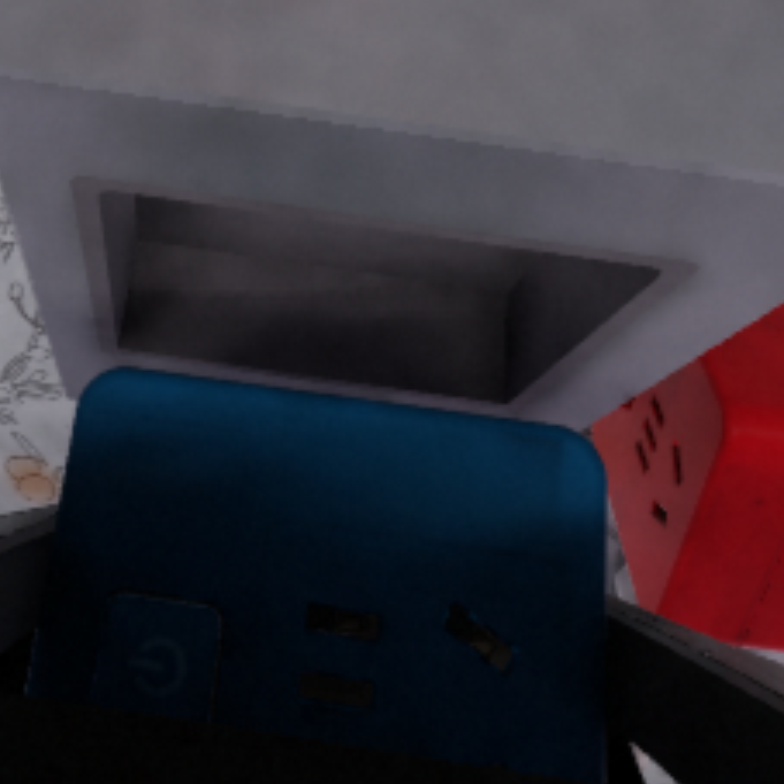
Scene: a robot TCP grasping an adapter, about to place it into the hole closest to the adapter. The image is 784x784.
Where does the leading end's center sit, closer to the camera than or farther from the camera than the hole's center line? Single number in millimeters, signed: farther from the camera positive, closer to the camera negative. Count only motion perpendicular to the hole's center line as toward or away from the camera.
6.6
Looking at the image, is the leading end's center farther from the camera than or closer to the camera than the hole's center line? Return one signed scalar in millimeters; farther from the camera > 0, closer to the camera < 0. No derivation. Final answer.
6.6
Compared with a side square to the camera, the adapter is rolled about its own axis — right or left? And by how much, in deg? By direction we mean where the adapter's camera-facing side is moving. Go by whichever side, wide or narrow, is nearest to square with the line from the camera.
3° right
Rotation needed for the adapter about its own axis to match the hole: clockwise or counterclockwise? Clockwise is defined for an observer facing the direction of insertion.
Clockwise
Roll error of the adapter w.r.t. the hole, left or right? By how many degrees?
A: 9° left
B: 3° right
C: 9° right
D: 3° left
D
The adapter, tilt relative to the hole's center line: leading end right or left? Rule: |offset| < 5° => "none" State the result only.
none
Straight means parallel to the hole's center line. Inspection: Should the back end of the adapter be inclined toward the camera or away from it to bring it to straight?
The back end should be inclined 8° toward the camera.
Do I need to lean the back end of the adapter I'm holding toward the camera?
Yes.
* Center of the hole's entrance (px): (339, 316)
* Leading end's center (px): (325, 418)
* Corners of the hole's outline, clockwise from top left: (97, 188), (667, 269), (507, 404), (117, 348)
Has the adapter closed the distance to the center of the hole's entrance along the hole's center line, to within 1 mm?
No
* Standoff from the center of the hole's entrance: 12.5 mm
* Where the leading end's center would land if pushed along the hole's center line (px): (333, 330)
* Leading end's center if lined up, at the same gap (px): (332, 407)
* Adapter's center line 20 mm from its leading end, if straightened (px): (312, 574)
